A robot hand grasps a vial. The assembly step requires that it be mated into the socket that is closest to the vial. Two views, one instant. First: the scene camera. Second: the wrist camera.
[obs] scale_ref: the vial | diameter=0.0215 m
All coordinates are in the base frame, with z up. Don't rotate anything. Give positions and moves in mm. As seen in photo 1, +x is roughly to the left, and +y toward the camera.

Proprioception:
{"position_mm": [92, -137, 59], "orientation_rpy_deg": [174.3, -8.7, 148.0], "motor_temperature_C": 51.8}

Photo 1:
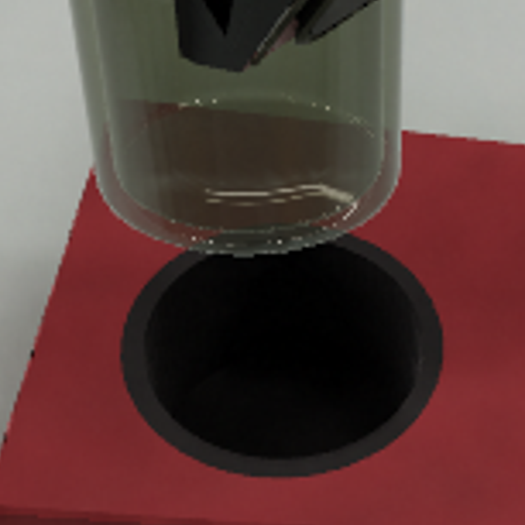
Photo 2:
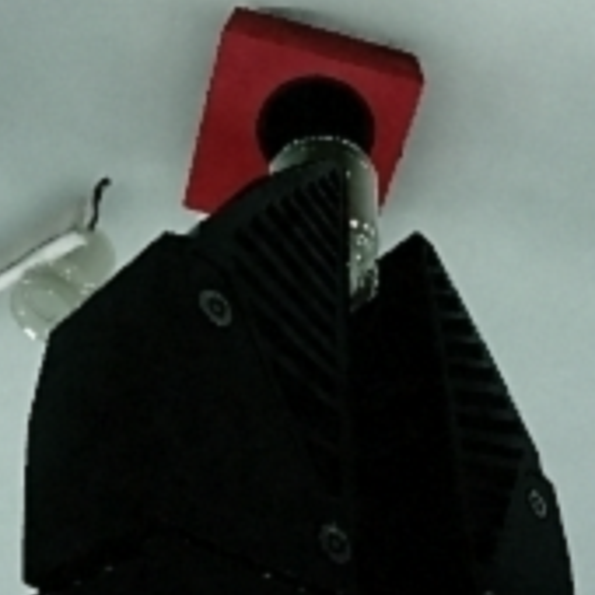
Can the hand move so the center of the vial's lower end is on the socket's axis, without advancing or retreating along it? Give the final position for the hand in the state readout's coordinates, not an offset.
[89, -134, 59]
